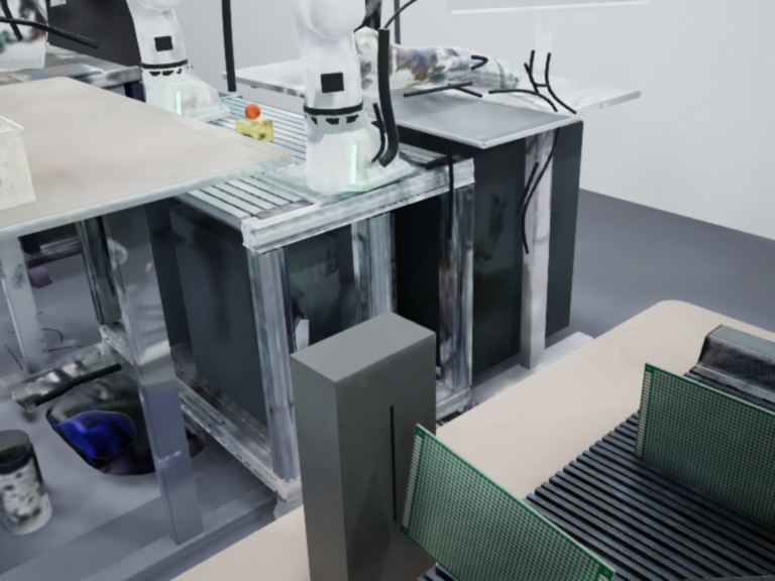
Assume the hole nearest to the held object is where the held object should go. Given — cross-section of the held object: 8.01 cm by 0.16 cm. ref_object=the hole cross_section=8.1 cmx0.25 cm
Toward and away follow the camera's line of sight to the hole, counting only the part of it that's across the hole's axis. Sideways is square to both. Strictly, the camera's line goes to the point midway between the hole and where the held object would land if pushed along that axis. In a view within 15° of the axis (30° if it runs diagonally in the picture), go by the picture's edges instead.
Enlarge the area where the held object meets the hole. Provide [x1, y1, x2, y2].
[260, 281, 560, 581]
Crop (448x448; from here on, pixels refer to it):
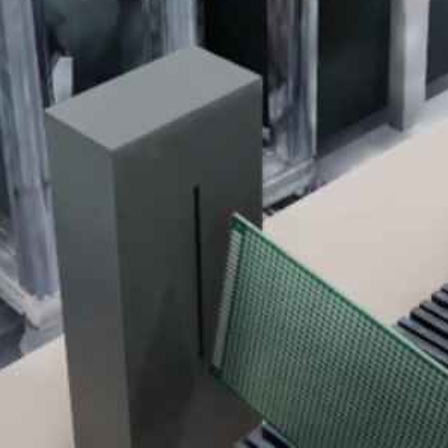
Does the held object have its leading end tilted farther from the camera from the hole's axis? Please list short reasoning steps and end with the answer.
If it were straight, the held object would be seen about 56° from end-on
It's seen about 64° from end-on
Its back end leans 64 - 56 = 8° farther from the camera, so its leading end points closer to the camera
=> no
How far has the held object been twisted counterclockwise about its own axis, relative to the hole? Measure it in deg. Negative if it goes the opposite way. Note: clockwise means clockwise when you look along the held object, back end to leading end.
-1
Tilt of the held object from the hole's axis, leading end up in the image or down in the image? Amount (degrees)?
up, 5°
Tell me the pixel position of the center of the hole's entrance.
(199, 278)
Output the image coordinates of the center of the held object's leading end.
(221, 295)
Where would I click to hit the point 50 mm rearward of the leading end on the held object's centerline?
(324, 379)
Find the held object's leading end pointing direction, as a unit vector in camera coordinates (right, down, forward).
[-0.69, -0.44, 0.57]
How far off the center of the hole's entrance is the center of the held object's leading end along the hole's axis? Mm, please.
11.4 mm
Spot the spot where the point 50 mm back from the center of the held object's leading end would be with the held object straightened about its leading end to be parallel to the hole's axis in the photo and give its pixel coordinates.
(324, 363)
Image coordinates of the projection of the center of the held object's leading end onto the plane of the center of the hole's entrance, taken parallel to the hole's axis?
(199, 281)
